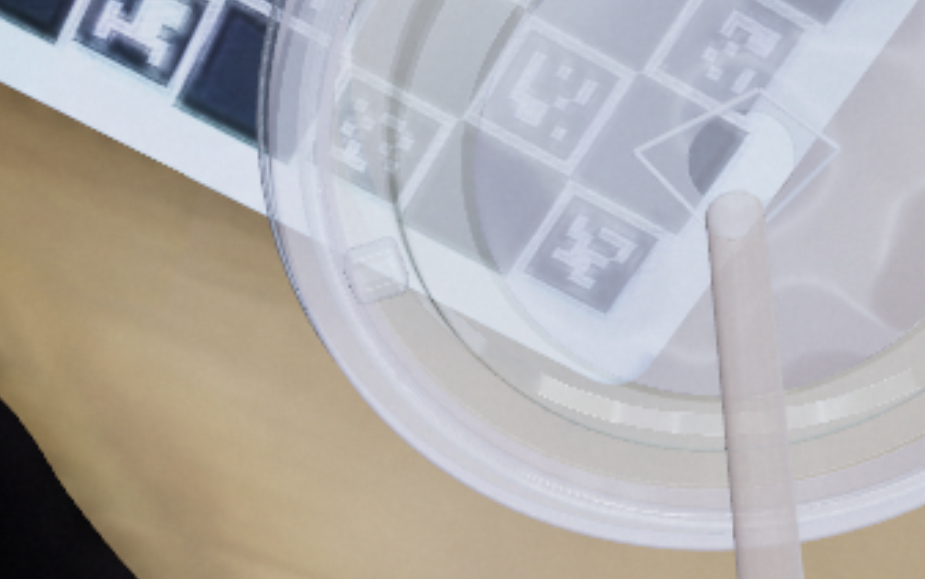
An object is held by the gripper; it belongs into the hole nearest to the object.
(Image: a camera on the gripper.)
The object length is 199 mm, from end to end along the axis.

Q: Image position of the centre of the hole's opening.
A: (730, 172)

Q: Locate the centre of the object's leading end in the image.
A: (734, 214)

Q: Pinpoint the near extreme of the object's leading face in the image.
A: (731, 189)

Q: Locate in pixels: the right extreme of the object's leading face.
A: (764, 209)

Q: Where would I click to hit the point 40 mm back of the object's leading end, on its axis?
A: (762, 499)

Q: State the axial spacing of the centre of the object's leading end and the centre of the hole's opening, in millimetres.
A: 13.4 mm

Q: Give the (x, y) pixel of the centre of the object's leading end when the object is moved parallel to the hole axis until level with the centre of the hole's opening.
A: (726, 147)

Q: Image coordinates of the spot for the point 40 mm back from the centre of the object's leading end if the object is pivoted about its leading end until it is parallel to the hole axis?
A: (764, 447)

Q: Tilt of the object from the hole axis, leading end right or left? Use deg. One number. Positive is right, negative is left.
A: 1

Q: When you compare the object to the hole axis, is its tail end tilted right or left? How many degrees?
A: Left, 1°

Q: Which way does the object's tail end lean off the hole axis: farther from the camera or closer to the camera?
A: Farther

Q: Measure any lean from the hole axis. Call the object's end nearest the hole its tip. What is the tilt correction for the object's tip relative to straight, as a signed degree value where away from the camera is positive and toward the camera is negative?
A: +8°

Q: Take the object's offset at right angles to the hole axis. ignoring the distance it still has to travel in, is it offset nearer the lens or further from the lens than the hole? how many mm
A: nearer the lens, 2.9 mm

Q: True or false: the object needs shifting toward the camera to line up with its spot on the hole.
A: False
